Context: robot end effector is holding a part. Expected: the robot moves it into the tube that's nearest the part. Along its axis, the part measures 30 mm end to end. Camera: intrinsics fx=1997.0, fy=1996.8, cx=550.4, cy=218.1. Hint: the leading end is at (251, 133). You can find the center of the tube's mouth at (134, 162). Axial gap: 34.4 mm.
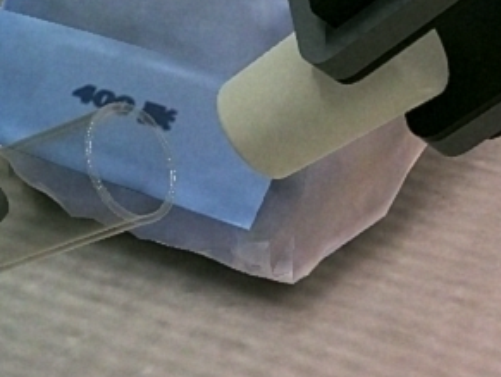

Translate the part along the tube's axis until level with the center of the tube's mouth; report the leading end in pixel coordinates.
(84, 194)
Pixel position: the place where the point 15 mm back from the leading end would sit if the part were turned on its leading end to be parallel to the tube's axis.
(330, 104)
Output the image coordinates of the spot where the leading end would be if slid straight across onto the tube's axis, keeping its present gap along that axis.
(298, 101)
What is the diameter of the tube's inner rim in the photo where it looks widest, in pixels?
109 px
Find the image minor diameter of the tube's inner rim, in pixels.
72 px
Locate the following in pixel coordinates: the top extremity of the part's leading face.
(222, 85)
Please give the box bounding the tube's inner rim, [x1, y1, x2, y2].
[94, 109, 172, 214]
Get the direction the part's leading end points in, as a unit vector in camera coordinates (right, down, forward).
[-0.81, 0.46, 0.37]
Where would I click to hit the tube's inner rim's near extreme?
(99, 174)
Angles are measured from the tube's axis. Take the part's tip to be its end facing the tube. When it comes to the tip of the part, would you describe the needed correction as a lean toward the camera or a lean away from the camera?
Away
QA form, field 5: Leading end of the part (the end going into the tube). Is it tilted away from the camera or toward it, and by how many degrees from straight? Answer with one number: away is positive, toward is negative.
-9°
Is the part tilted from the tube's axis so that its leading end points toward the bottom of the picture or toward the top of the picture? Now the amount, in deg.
Down, 11°
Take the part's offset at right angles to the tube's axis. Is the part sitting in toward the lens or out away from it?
in
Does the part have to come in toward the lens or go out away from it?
out
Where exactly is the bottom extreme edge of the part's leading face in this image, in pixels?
(279, 181)
